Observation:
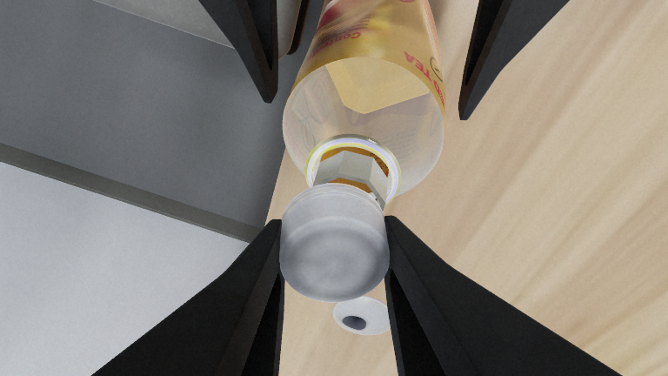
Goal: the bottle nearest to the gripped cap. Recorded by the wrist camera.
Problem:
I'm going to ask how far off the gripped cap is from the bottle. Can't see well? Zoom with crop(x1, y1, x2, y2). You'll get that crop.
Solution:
crop(230, 130, 400, 300)
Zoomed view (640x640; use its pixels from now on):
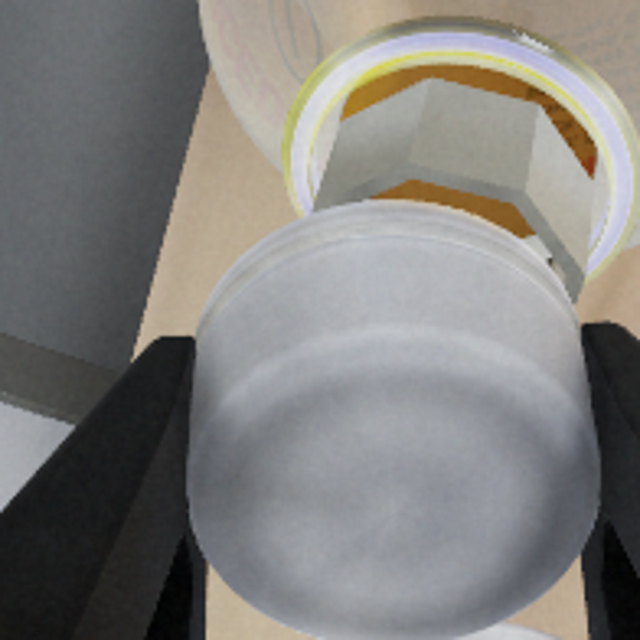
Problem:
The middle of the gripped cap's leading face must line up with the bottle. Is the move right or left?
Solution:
right
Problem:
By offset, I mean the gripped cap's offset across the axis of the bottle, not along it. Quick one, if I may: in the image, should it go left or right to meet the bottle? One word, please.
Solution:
right
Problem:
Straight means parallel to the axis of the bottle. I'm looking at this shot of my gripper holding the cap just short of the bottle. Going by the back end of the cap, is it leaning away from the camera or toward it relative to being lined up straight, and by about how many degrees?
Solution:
Toward the camera, 7°
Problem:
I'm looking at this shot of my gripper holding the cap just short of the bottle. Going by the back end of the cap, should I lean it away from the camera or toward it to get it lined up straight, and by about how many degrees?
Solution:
Away from the camera, 7°
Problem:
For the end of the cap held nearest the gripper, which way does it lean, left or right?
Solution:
right
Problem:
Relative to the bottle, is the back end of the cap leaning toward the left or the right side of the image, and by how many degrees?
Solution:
Toward the right side, 10 degrees
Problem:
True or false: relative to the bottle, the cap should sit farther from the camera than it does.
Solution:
False
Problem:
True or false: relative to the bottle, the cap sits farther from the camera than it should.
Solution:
True
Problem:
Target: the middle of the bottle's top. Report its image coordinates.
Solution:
(437, 284)
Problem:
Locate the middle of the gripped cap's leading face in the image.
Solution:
(388, 366)
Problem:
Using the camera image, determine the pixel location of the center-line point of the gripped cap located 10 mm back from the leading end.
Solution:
(392, 452)
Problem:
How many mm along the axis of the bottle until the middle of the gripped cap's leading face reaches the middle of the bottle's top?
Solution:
9.5 mm
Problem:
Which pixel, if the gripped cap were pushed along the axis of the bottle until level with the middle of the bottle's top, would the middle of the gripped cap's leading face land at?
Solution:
(407, 288)
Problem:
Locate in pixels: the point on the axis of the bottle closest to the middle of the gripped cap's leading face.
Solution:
(420, 363)
